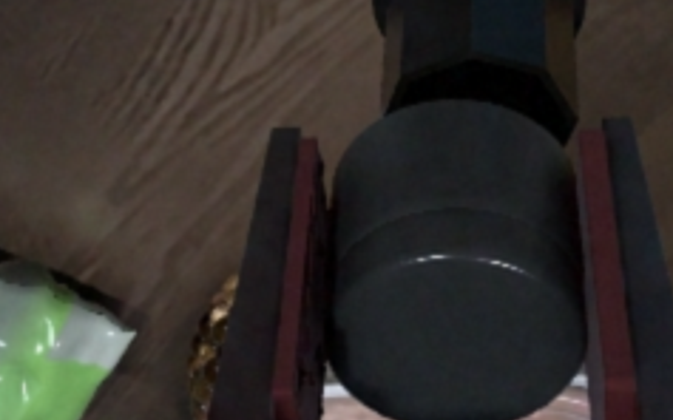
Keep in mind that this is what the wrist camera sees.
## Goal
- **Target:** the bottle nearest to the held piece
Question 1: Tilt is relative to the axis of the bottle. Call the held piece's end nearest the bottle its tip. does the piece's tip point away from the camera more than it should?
yes
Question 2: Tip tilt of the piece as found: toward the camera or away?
As found, the tip is tilted 7° away from the camera.
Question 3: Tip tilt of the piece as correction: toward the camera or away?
As correction, the tip should be tilted 7° toward the camera.
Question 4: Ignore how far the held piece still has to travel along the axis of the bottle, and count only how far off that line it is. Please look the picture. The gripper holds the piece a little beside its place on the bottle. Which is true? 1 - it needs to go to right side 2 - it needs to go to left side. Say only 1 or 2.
1
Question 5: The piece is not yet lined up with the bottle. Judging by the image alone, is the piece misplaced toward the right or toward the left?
Toward the left
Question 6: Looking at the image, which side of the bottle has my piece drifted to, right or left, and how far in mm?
Left, 2.8 mm
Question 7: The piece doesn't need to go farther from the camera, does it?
No, it doesn't.
